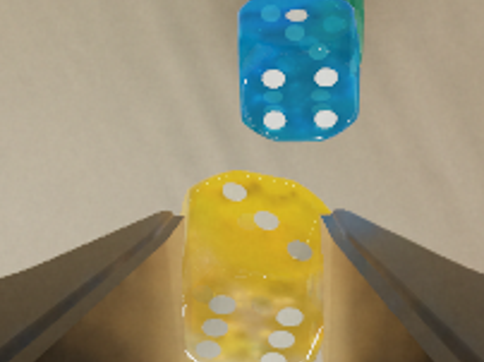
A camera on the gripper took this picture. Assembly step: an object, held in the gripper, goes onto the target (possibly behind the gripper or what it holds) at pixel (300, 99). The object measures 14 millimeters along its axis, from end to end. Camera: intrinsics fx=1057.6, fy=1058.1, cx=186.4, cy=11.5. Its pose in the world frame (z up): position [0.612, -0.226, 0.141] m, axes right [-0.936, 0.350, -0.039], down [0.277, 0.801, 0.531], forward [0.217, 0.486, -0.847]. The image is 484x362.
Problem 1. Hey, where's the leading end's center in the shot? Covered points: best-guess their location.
(248, 220)
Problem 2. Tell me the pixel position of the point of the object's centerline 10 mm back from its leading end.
(248, 298)
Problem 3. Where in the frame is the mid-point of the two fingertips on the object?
(245, 250)
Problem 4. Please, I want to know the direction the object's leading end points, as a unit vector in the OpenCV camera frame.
[0.05, -0.54, 0.84]
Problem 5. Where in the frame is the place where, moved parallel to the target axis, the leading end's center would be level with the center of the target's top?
(246, 96)
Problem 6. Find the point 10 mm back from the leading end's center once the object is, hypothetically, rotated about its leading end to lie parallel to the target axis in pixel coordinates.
(250, 297)
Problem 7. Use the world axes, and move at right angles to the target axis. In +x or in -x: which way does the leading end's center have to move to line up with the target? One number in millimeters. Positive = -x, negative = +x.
5.7
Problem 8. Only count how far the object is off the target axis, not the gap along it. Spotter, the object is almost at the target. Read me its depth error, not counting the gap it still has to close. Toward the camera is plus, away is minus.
+0.8 mm
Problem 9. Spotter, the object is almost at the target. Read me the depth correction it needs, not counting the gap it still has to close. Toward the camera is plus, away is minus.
-0.8 mm
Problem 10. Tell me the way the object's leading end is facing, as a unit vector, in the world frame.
[-0.02, -0.01, -1.00]
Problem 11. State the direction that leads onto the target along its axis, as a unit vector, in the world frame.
[0.00, 0.00, -1.00]
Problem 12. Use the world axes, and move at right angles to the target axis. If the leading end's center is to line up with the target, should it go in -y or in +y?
+y
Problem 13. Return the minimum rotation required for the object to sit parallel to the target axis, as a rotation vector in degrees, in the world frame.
[0, -1, 0]
